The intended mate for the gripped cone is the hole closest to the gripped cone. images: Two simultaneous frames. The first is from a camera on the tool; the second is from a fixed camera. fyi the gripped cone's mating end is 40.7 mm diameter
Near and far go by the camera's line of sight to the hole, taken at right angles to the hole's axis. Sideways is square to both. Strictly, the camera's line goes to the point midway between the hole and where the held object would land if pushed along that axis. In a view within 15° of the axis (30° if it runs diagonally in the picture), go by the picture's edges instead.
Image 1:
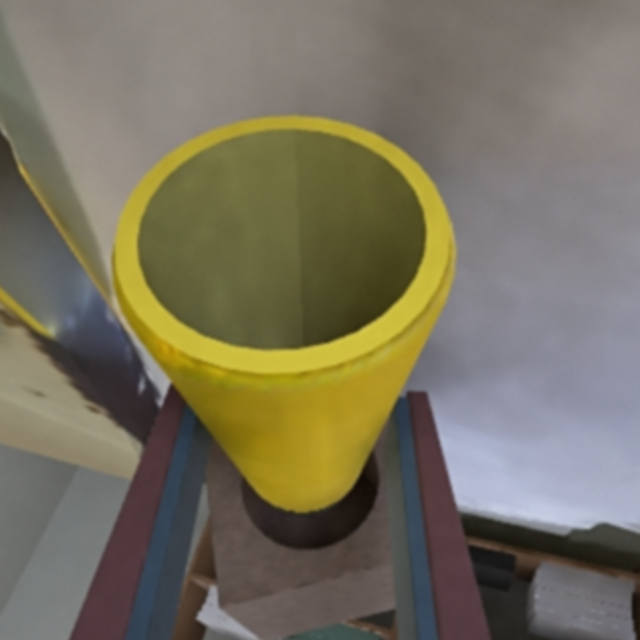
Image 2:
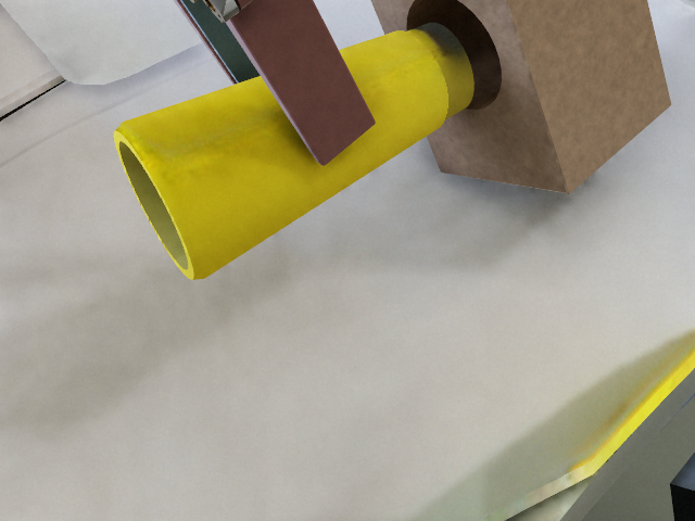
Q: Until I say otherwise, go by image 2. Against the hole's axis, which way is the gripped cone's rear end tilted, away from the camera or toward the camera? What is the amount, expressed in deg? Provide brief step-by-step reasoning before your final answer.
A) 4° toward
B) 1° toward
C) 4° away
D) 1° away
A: If it were straight, the gripped cone would be seen about 55° from end-on
It's seen about 59° from end-on
Its rear end leans 59 - 55 = 4° away from the camera, so its leading end points toward the camera
Answer: C
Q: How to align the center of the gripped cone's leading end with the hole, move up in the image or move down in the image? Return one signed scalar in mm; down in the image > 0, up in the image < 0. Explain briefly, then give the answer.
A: Leading end at [444, 67], hole at [452, 53]
Gap along the axis ≈ 5.4 mm
Pushed straight in, it lands at [454, 59]
Its miss has a component of 6.8 px down in the image
Scale that way ≈ 2.87 px/mm
Offset = 6.8 / 2.87 = 2.4 mm
Answer: -2.4
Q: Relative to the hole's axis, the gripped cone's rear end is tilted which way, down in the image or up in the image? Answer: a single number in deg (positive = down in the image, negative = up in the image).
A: -9
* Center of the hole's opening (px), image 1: [309, 477]
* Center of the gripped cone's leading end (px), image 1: [304, 464]
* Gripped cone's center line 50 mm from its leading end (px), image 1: [297, 398]
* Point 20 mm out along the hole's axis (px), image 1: [298, 451]
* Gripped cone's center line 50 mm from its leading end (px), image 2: [324, 124]
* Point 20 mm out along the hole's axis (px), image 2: [412, 81]
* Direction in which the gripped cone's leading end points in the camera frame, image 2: [0.83, -0.46, 0.32]
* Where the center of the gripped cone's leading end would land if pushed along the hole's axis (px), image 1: [306, 471]
